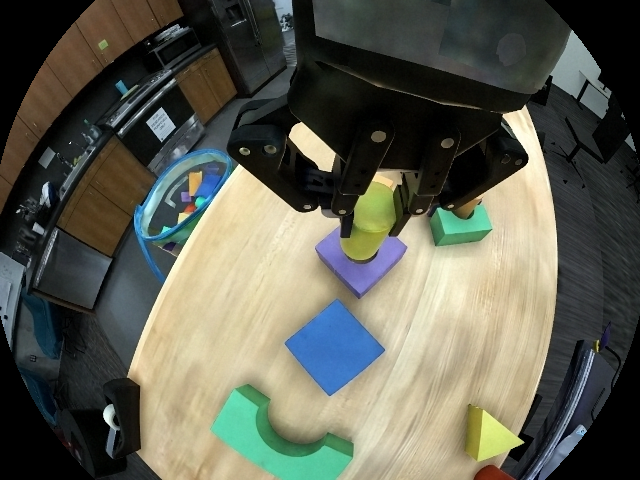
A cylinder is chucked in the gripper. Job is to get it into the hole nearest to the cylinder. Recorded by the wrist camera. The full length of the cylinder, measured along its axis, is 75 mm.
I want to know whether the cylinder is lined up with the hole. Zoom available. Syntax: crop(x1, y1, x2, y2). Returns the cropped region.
crop(290, 170, 440, 320)
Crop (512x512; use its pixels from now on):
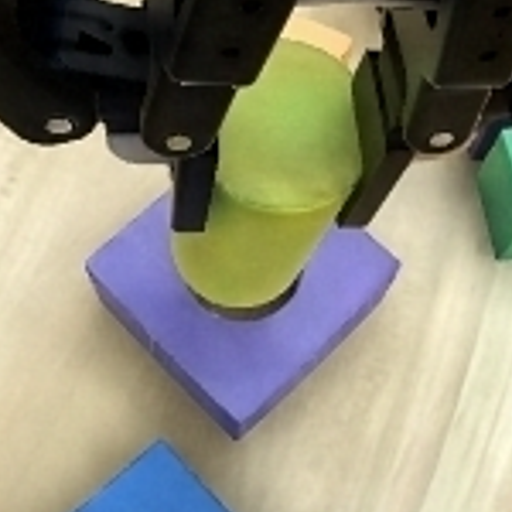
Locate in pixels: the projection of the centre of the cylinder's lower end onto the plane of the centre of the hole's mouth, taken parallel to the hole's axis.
[237, 283]
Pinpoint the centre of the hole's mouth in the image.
[243, 264]
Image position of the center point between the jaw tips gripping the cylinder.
[267, 190]
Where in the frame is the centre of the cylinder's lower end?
[238, 242]
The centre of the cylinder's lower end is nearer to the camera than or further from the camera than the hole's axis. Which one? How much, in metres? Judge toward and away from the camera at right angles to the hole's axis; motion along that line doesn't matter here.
0.007 m nearer
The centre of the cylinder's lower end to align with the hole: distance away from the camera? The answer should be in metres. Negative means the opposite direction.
0.007
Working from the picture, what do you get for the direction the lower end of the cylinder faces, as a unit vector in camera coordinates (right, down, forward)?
[0.05, 0.32, 0.95]
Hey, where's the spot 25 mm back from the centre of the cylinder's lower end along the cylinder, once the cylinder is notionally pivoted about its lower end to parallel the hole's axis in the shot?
[239, 202]
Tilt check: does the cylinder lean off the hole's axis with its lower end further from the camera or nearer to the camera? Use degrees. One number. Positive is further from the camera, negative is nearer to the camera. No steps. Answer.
5.0
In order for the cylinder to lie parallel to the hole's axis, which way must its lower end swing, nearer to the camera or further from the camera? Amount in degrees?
5.0 deg nearer
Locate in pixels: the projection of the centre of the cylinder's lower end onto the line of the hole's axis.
[245, 220]
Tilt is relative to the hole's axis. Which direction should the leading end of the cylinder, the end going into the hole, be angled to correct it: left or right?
right
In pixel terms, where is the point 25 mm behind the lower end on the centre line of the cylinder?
[250, 211]
